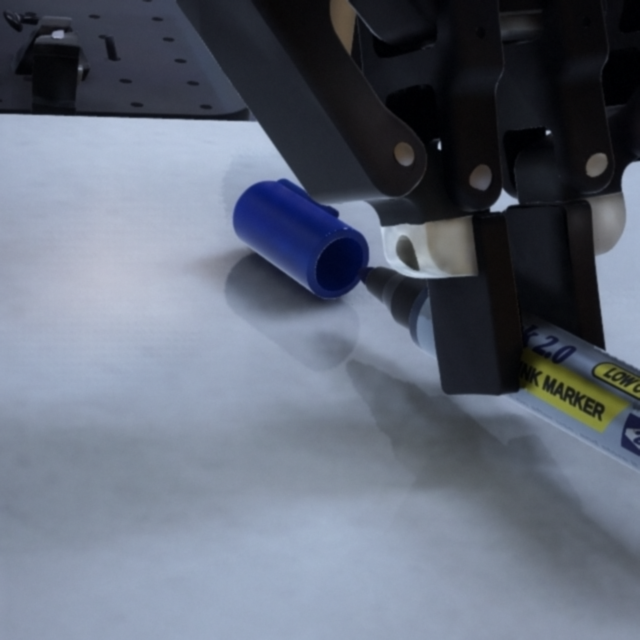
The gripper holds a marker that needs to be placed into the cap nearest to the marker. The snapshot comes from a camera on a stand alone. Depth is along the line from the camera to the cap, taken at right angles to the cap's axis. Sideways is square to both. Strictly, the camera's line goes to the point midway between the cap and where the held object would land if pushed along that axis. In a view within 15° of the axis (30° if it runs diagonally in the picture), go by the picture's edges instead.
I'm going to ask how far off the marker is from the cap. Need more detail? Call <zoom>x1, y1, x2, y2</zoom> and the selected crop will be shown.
<zoom>260, 180, 430, 350</zoom>
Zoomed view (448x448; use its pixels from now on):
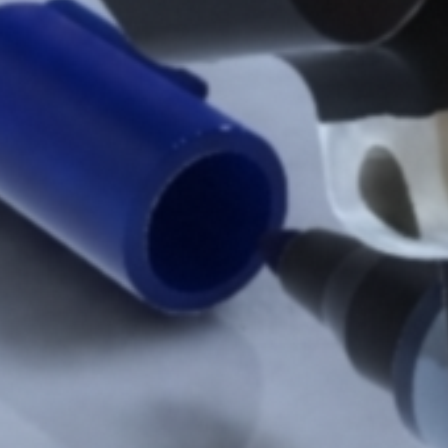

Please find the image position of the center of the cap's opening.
[208, 222]

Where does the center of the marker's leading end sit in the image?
[263, 240]

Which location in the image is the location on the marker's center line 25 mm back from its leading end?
[435, 331]

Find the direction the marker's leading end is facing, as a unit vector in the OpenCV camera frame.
[-0.56, -0.32, 0.76]

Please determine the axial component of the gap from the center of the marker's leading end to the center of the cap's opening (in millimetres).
9.2 mm

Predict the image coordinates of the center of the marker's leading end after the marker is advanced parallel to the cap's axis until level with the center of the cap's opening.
[203, 200]

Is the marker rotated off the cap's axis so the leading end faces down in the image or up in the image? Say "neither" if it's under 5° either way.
neither

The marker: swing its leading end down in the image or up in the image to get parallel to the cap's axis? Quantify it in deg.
Up, 3°

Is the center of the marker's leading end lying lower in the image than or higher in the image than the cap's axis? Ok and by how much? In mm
Higher, 1.3 mm

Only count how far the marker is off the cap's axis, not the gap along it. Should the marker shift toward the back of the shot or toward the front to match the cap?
Toward the back

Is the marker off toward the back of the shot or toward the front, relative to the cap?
Toward the front

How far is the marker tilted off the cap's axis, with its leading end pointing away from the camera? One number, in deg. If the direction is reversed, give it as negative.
3

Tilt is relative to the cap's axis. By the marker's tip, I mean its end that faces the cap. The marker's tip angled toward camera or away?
away
